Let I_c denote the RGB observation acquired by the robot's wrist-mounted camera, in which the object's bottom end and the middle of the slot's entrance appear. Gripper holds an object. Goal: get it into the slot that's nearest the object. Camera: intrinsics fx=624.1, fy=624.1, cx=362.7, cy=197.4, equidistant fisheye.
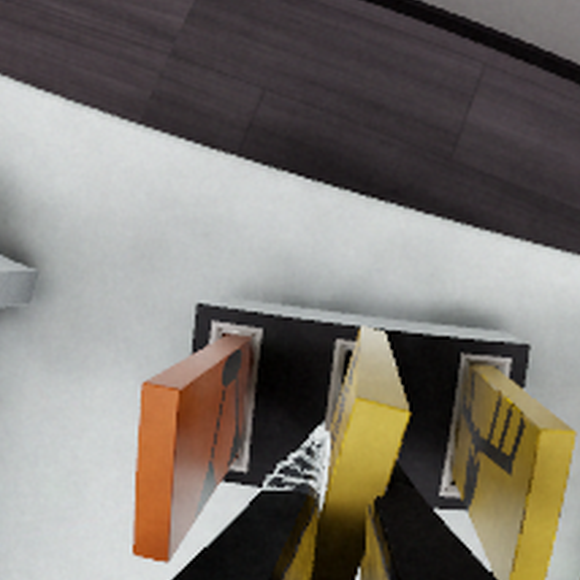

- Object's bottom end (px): (355,388)
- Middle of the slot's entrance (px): (352,416)
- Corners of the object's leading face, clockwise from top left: (360,325), (386,332), (350,449), (325,442)
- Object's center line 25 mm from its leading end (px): (354,409)
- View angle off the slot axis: 15 degrees
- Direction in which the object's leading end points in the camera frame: [0.00, 0.11, 0.99]
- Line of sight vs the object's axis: 11 degrees

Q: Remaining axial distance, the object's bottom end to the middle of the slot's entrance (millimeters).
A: Can't tell exactly when looking along the axis: about 0 to 9 mm. A look from the side would help.
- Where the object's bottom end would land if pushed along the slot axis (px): (355,388)

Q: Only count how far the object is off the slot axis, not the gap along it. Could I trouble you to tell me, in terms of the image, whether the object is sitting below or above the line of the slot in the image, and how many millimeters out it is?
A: Above, 8.0 mm

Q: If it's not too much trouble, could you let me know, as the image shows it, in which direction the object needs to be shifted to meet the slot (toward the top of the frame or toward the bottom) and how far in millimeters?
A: Toward the bottom of the frame, 8.0 mm

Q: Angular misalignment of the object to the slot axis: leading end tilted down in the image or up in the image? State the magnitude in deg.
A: 1 degree down

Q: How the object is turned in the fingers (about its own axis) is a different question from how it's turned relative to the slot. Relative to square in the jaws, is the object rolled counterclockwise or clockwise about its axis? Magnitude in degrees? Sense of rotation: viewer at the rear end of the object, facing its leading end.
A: 13 degrees clockwise

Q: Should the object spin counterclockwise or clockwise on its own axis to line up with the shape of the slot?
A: Counterclockwise

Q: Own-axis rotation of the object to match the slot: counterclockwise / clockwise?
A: Counterclockwise
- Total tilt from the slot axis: 1 degree
